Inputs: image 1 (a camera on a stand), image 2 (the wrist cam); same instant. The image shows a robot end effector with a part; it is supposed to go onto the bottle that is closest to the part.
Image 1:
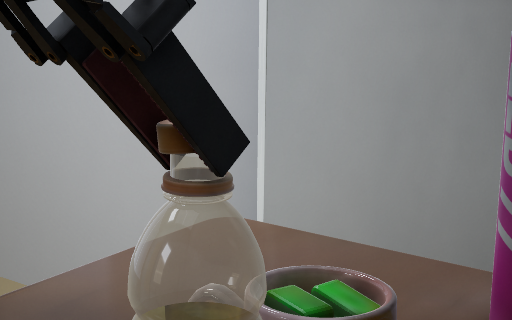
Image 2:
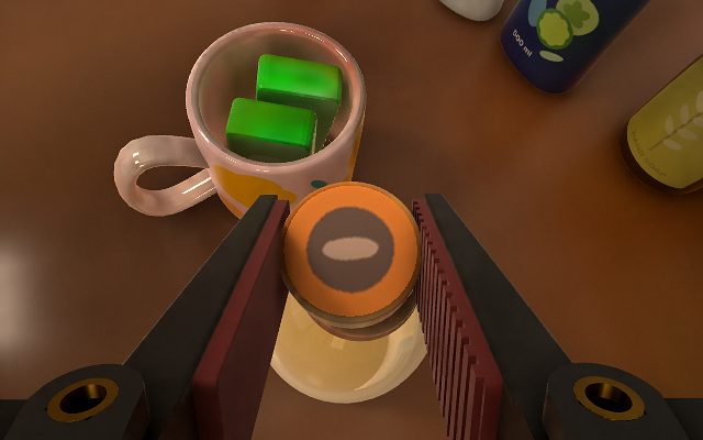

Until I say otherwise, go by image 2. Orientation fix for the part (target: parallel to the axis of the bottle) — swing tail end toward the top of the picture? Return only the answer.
Yes

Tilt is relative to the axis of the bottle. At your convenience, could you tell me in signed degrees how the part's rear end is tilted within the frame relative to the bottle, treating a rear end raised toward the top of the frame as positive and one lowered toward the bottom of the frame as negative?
-4°

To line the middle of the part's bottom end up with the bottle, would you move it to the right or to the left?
Right
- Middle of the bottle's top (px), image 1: (197, 174)
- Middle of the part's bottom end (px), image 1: (193, 147)
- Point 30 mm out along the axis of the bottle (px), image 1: (198, 112)
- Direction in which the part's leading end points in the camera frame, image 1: [0.10, 0.98, 0.17]
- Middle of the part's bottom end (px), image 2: (351, 260)
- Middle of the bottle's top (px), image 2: (362, 272)
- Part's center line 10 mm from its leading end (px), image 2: (350, 252)
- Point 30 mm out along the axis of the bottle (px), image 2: (378, 240)
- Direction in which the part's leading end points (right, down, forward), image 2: [0.01, 0.27, 0.96]
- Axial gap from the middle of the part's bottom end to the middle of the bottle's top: 12.3 mm
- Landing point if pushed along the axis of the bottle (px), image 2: (346, 272)
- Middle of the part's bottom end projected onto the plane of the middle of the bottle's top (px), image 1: (192, 173)
